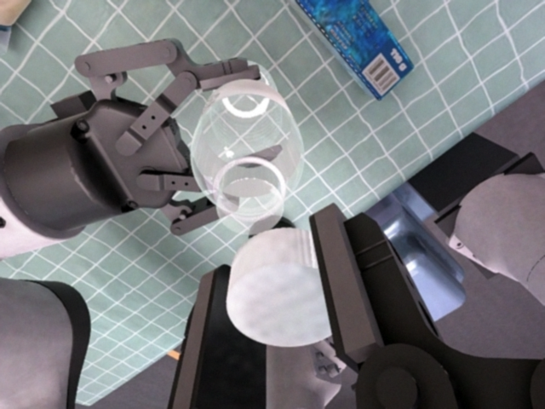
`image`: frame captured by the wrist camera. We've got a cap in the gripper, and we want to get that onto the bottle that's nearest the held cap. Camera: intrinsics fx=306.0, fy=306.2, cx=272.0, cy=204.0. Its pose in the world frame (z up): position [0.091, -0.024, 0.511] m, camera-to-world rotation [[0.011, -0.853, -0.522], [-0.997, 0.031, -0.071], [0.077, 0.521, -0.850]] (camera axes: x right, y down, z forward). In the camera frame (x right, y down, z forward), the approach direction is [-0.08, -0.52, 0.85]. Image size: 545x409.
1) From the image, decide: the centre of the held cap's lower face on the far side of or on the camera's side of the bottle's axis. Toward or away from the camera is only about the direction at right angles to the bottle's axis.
Camera's side
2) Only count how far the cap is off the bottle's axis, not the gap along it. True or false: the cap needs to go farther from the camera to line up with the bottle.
True
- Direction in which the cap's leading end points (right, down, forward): [0.02, -0.55, 0.84]
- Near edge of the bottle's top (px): (246, 177)
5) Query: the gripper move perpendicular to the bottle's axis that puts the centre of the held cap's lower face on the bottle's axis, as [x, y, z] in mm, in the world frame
[-3.3, 9.5, 0.0]
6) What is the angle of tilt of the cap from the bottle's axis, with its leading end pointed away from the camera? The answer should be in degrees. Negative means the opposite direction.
-1.2
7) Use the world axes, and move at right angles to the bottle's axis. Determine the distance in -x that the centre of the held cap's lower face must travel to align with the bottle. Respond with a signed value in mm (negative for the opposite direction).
3
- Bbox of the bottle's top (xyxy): [216, 178, 284, 235]
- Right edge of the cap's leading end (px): (342, 268)
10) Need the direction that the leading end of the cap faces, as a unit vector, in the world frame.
[0.03, -0.09, -1.00]
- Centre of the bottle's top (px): (250, 208)
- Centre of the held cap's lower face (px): (286, 270)
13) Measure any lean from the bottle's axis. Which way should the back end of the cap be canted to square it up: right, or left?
It should be canted right.
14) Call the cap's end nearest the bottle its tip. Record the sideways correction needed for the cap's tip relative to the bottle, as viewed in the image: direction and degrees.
Left, 5.5°
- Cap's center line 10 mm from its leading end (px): (287, 299)
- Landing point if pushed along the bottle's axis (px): (275, 200)
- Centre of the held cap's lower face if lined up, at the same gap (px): (252, 281)
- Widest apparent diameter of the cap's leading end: 111 px
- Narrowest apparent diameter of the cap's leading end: 80 px
